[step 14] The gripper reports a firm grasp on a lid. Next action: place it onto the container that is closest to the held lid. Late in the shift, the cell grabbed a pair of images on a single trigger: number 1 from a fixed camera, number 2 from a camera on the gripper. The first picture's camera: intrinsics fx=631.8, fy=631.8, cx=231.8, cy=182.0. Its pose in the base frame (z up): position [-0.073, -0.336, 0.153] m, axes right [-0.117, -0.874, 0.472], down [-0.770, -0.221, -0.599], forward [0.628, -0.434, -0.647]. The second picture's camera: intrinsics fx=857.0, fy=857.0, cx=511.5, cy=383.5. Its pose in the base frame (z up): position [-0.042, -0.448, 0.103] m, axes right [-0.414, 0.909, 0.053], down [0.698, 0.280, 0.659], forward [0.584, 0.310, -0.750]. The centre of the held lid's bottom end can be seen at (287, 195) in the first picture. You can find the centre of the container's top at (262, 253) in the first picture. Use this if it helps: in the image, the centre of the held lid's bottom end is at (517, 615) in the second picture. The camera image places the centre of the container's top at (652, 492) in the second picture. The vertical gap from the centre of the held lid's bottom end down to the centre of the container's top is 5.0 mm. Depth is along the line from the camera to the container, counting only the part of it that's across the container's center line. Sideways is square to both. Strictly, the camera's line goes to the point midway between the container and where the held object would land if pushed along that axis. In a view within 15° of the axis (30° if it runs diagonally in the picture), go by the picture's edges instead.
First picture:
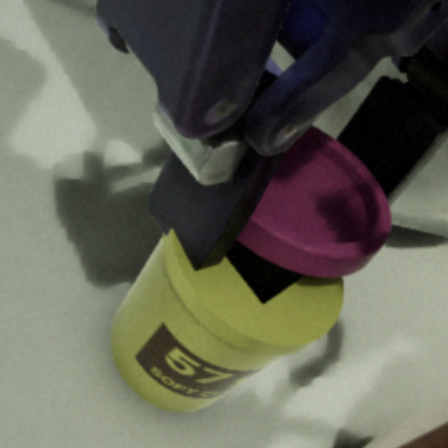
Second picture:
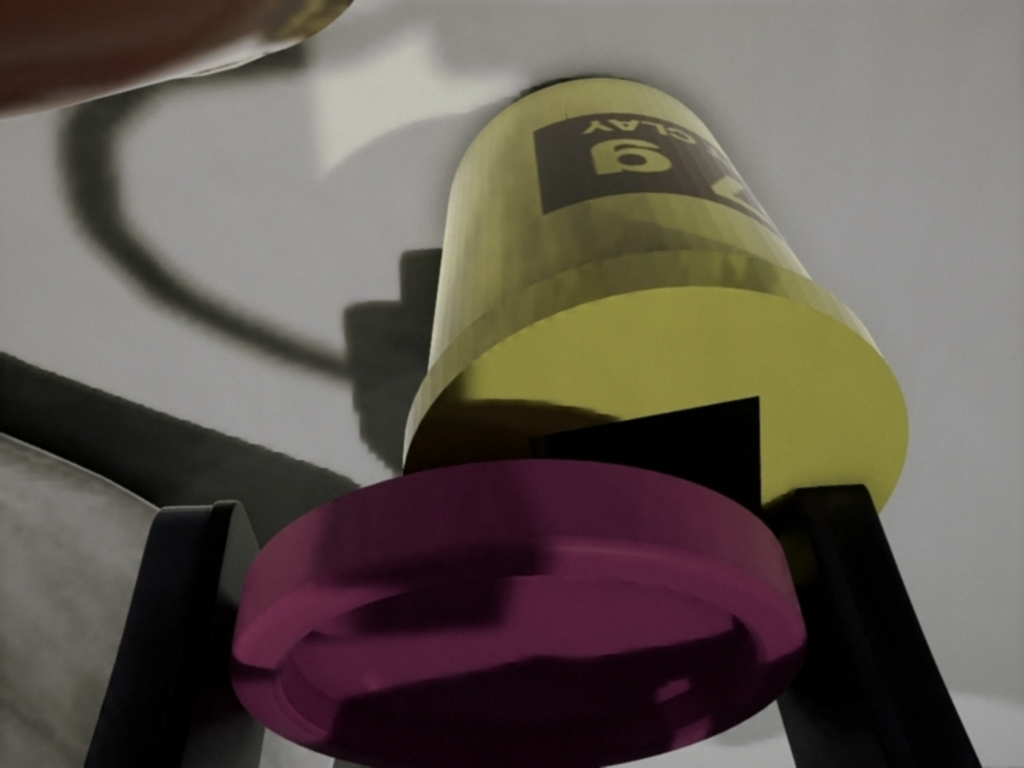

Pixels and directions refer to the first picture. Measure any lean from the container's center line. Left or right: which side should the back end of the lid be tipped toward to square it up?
Right
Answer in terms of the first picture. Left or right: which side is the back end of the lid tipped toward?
Left
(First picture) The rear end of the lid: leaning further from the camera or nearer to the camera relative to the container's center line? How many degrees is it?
further, 4°
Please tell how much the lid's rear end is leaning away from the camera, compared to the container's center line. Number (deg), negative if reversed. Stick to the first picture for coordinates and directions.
4
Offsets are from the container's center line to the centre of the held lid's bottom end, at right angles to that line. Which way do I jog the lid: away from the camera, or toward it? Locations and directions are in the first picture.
toward
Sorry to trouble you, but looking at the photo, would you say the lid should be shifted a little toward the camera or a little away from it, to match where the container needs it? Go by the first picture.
toward
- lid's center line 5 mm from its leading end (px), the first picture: (297, 181)
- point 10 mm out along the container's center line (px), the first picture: (285, 229)
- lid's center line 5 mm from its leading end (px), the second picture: (519, 666)
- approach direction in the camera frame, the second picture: [-0.05, -0.66, 0.75]
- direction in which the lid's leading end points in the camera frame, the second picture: [-0.05, -0.76, 0.65]
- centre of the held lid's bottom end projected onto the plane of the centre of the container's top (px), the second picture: (514, 571)
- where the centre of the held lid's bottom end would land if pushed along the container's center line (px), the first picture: (277, 207)
